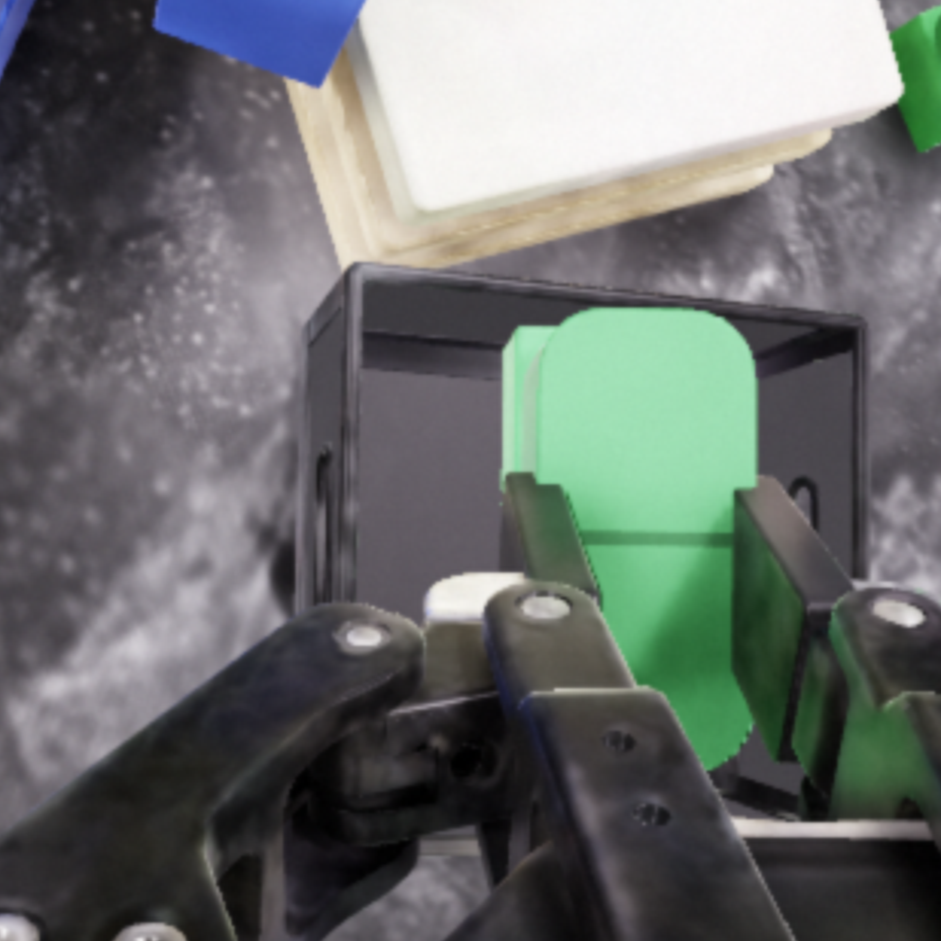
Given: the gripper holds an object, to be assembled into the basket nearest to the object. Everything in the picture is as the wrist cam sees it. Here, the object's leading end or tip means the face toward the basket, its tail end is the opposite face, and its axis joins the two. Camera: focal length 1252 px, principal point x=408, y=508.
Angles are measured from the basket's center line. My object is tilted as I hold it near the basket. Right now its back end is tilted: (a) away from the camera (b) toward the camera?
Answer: b

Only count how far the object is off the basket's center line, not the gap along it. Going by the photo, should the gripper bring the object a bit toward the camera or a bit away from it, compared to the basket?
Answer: A bit away from the camera, 21 mm.

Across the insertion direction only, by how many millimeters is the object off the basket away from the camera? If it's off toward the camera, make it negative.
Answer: -21 mm

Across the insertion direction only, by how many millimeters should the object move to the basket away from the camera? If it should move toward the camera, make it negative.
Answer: +21 mm

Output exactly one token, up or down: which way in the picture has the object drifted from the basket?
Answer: up

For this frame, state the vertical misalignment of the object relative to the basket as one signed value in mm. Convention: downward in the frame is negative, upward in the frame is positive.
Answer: +4 mm

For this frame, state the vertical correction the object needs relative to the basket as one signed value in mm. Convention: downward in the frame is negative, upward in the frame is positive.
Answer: -4 mm
